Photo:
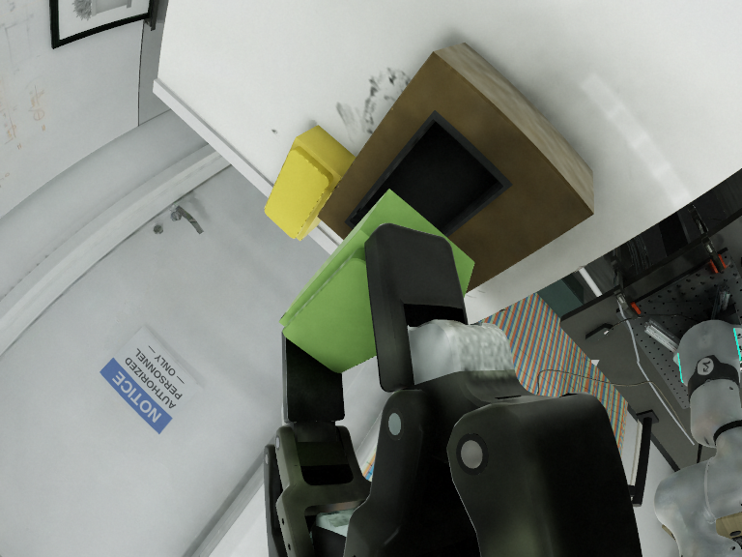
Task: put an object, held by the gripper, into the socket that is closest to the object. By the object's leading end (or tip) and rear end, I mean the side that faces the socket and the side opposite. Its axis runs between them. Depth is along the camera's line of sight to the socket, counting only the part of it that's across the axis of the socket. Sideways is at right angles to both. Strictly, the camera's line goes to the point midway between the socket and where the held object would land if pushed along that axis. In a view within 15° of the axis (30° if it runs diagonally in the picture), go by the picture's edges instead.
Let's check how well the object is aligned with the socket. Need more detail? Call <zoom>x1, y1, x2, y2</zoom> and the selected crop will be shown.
<zoom>290, 0, 660, 370</zoom>
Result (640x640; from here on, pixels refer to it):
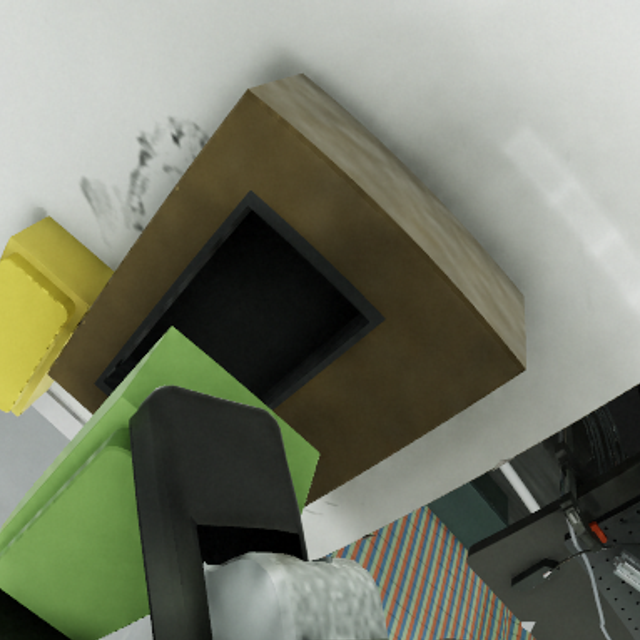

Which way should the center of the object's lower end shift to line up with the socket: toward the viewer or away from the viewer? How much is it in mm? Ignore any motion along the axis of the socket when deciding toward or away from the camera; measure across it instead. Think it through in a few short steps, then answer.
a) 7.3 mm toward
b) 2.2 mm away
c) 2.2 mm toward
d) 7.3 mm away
Leading end at (147, 478), socket at (218, 354)
Gap along the axis ≈ 34.6 mm
Pushed straight in, it lands at (218, 385)
Its miss has a component of 24.6 px away from the viewer
Scale that way ≈ 3.36 px/mm
Offset = 24.6 / 3.36 = 7.3 mm
Answer: a

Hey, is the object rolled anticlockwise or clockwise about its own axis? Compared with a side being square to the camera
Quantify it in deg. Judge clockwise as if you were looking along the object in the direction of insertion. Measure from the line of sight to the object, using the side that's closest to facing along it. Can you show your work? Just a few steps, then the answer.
Across its leading end, its midline runs from (82, 427) to (208, 527)
Square to the camera, that would run from (76, 437) to (217, 519)
So it's rolled about 13° clockwise
Answer: 13 degrees clockwise

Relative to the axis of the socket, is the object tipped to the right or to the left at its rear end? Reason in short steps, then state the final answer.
Leading end at (147, 478)
20 mm back along its center line: (103, 553)
If it were straight, that would be at (92, 548)
The difference has a component of 11.2 px to the right
At about 5.7 px/mm, that's 11.2 / 5.7 = 2.0 mm
Its rear end leans asin(2.0 / 20) = 6° that way, so its leading end points to the left
Answer: Right

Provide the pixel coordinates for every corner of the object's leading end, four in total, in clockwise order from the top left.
(172, 325), (320, 453), (130, 576), (23, 495)

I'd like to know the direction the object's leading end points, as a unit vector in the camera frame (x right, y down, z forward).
[0.39, -0.67, 0.64]

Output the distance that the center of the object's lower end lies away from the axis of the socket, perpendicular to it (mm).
8.6
